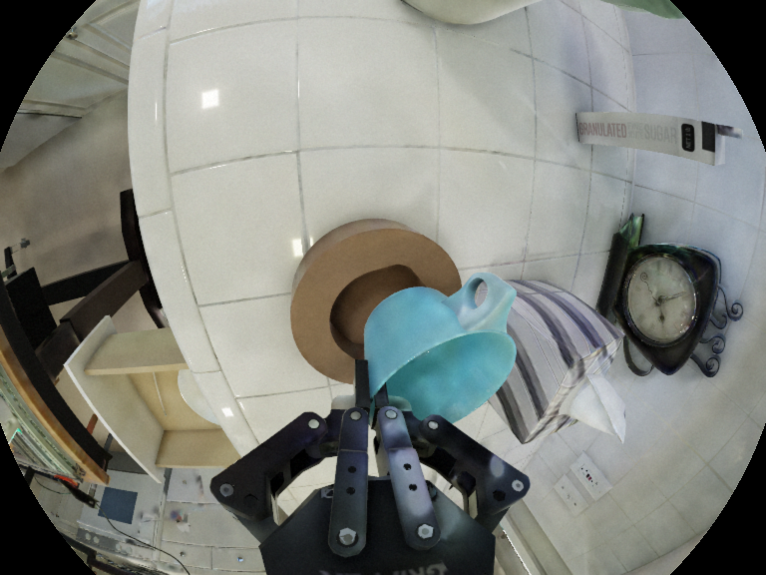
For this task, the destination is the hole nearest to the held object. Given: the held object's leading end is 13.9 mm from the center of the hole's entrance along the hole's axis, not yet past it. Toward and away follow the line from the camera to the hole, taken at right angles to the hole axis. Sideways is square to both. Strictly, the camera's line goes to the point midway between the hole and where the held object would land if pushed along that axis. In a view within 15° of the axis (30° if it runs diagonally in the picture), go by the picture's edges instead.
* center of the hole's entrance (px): (383, 318)
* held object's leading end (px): (407, 324)
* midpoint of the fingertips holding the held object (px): (367, 371)
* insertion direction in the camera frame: [-0.28, -0.41, 0.87]
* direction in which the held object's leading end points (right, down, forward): [-0.31, -0.53, 0.79]
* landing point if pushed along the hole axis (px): (401, 315)
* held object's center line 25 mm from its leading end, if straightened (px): (420, 343)
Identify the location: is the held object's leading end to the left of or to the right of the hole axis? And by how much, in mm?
right, 13.5 mm
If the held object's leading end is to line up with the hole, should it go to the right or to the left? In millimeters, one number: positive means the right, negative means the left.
-13.5
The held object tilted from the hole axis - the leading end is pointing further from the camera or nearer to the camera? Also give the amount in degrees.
nearer, 8.4 degrees
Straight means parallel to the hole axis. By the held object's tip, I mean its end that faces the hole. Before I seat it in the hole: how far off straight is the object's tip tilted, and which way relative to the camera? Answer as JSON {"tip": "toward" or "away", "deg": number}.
{"tip": "toward", "deg": 8.4}
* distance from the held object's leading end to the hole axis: 14.8 mm
